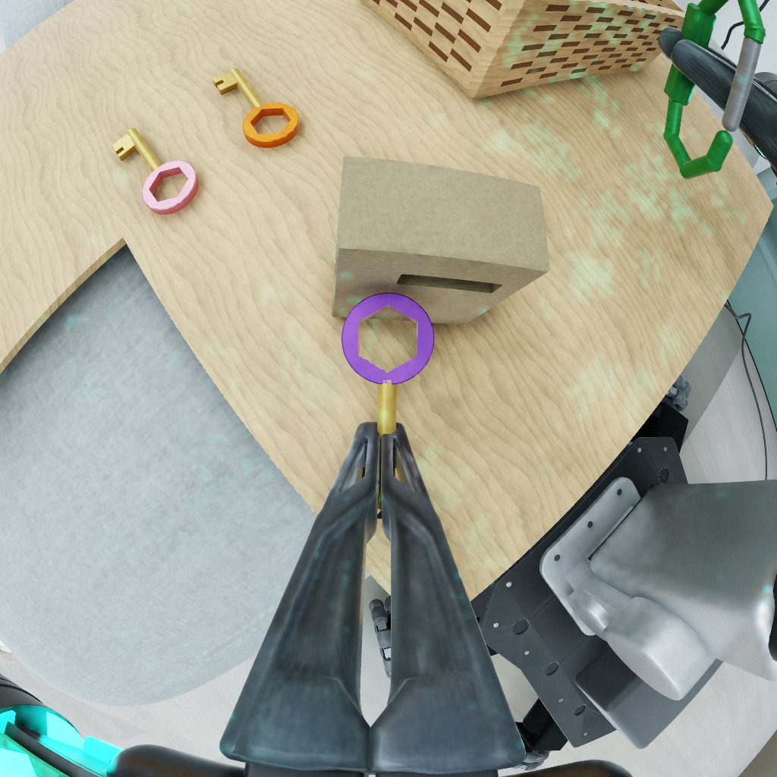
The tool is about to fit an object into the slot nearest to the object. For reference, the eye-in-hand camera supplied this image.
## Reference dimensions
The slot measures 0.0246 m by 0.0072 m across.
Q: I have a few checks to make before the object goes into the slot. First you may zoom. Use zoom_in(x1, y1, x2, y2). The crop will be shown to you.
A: zoom_in(150, 180, 570, 600)
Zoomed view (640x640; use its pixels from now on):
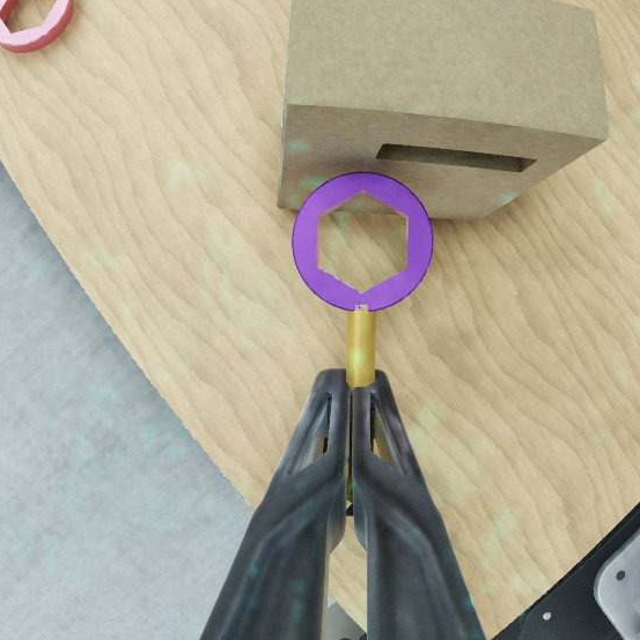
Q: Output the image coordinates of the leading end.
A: (364, 174)
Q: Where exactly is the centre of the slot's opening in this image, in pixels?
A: (456, 158)
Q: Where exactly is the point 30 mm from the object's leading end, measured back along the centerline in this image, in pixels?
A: (360, 362)
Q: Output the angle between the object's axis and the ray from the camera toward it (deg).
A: 79°
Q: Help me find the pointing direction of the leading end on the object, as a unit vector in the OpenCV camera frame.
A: [0.02, -1.00, -0.05]
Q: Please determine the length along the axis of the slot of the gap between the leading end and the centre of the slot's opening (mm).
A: 2 mm
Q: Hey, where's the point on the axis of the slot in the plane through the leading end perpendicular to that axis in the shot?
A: (457, 169)
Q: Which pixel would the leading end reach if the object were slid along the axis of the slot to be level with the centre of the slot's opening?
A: (364, 162)
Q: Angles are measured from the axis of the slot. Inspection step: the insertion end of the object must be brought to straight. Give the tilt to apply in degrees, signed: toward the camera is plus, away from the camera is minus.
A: -7°
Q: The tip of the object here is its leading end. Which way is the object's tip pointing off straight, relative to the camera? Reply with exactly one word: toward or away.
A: toward
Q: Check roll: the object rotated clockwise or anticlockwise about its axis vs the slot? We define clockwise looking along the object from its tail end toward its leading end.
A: anticlockwise
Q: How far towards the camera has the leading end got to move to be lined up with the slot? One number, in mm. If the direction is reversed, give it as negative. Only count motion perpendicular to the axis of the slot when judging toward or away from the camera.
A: 3
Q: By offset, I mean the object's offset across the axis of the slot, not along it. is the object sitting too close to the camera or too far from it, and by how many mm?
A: too far from the camera, 3 mm
